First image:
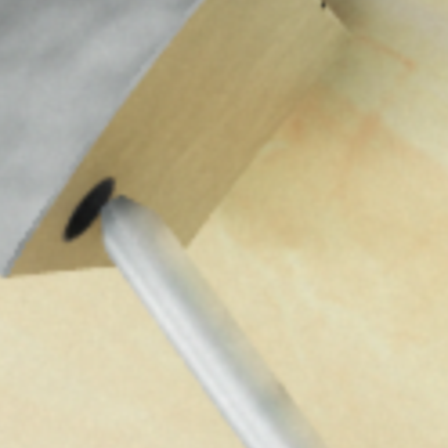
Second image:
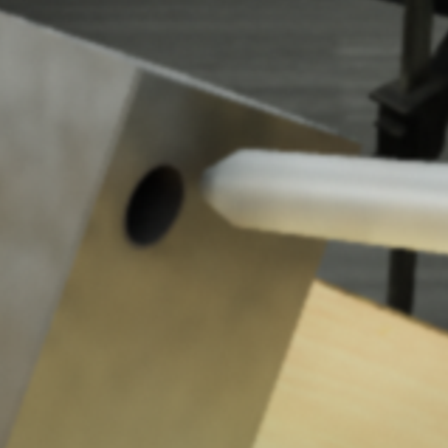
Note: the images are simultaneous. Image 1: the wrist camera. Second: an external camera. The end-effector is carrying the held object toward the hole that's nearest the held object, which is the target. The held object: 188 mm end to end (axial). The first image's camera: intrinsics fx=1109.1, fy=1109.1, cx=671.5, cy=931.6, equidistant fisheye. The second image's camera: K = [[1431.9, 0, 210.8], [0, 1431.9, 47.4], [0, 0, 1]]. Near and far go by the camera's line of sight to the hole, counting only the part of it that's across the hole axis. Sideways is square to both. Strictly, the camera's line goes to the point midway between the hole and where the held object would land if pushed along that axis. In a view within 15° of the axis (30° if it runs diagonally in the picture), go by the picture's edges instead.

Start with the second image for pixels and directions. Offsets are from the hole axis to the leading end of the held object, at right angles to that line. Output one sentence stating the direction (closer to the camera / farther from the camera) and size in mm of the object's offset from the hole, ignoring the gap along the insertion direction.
The object is 2 mm farther from the camera.
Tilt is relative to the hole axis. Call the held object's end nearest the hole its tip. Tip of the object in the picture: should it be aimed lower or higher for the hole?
higher
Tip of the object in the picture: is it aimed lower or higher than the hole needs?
lower
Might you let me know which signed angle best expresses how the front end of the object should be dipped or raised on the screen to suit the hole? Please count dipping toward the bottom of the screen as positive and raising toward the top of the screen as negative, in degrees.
-11.3°
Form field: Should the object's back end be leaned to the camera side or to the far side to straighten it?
The back end should be leaned 16.8° to the far side.
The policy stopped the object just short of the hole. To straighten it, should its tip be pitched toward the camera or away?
Its tip should be pitched toward the camera.
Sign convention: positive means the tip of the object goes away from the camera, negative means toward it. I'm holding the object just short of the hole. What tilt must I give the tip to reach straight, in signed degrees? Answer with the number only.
-16.8
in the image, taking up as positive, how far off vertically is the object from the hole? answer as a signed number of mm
+3 mm
